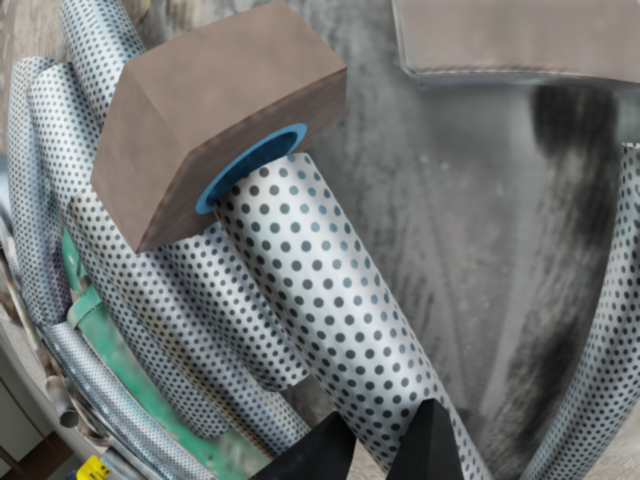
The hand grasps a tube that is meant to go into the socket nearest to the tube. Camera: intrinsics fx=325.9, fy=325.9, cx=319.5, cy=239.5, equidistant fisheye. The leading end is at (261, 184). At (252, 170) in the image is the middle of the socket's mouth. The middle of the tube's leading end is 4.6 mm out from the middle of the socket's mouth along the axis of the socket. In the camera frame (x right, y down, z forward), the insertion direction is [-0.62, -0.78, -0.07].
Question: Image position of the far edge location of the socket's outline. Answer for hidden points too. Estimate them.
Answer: (259, 178)
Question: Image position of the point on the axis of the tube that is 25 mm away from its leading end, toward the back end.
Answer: (304, 256)
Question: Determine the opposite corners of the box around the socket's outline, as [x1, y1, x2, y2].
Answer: [205, 131, 297, 206]
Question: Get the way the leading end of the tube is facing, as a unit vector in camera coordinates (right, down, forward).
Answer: [-0.51, -0.86, 0.00]
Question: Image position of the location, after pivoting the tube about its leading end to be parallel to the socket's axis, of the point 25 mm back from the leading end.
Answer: (313, 249)
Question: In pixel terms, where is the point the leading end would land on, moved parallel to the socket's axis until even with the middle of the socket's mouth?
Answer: (252, 172)
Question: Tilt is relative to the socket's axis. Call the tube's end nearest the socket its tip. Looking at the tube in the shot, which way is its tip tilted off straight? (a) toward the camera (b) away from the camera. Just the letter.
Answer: b
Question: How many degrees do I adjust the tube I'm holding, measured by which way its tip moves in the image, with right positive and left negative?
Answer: -8°
